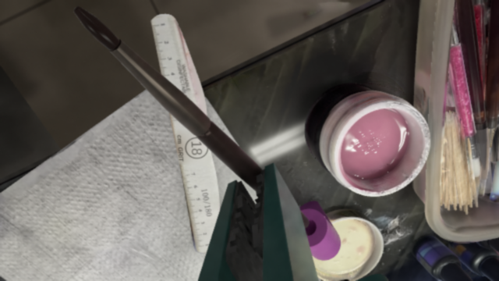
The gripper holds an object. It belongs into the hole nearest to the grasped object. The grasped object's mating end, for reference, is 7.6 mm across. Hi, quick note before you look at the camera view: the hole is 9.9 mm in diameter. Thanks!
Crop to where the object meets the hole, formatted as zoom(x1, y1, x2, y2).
zoom(270, 180, 370, 280)
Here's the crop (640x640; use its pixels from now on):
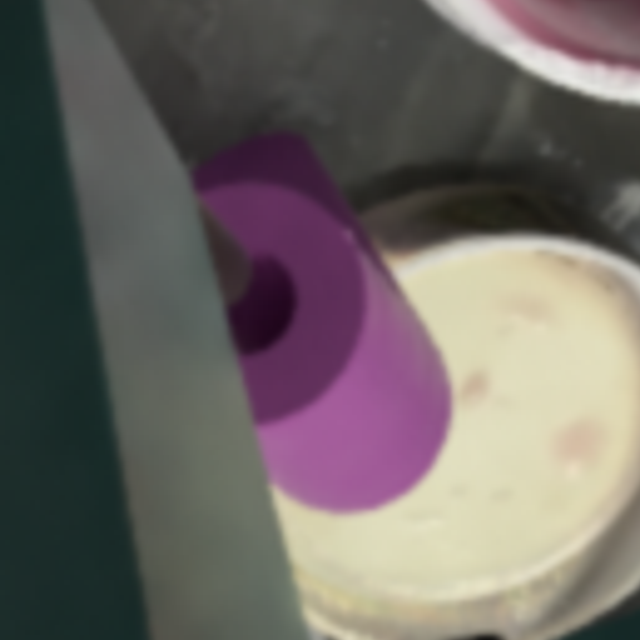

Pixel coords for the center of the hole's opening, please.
(243, 301)

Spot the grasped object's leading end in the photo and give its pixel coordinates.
(222, 278)

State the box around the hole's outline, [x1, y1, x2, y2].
[192, 248, 296, 355]

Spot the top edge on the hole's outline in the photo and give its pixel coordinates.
(238, 248)

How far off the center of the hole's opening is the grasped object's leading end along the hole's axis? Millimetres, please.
11.1 mm

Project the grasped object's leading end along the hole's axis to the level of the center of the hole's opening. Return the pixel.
(258, 313)

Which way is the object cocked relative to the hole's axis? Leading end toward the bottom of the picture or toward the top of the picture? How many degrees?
Hard to tell from this view: somewhere between 17° up and 18° down. A closer look or another angle would help.

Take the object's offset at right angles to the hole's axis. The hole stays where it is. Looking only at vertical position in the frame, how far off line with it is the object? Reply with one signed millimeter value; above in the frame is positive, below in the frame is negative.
-1.4 mm

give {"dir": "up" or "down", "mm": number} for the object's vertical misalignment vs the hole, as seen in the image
{"dir": "down", "mm": 1.4}

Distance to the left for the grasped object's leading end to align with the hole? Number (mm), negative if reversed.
1.3

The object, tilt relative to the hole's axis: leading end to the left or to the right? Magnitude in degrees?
Unclear from this view: somewhere between 22° left and 13° right. I'd look again from closer, or from another side.

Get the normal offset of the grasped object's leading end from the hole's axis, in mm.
1.8
